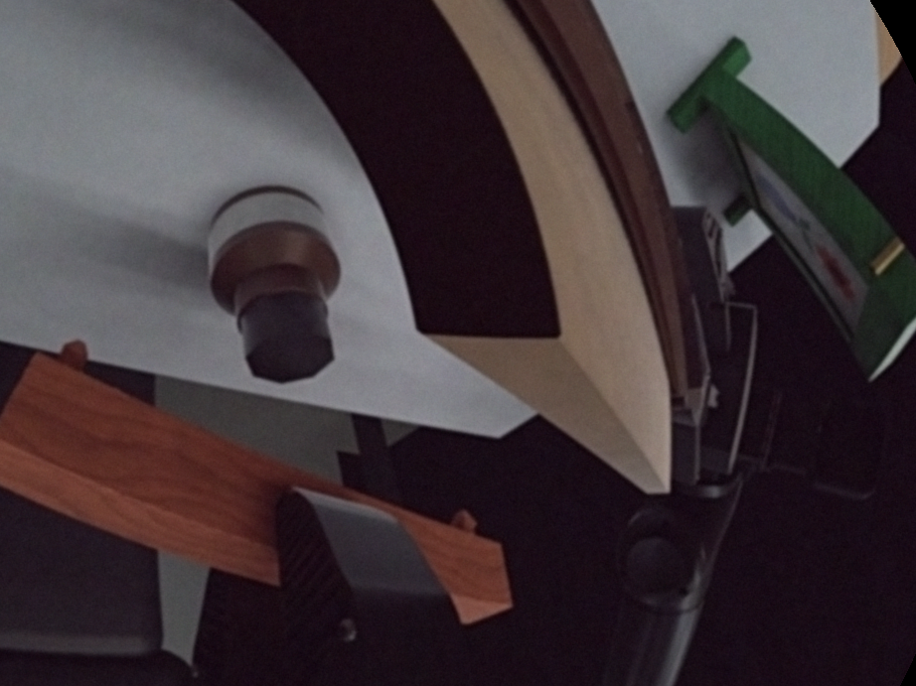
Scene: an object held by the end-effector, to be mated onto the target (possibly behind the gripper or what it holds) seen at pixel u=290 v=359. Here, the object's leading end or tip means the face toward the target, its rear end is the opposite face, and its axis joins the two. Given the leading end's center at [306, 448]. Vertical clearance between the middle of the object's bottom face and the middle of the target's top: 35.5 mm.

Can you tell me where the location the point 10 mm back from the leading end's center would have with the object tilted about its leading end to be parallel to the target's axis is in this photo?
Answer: [311, 479]

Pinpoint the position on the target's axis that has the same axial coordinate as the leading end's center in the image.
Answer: [307, 453]

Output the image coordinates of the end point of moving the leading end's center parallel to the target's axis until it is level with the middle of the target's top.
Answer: [289, 353]

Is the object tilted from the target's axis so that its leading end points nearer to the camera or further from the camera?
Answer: further

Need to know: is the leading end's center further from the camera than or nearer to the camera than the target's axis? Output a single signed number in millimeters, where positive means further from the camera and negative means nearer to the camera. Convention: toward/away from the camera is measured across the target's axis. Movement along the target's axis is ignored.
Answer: -3.6

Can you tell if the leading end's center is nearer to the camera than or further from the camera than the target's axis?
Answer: nearer

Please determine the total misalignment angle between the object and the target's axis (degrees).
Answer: 17 degrees
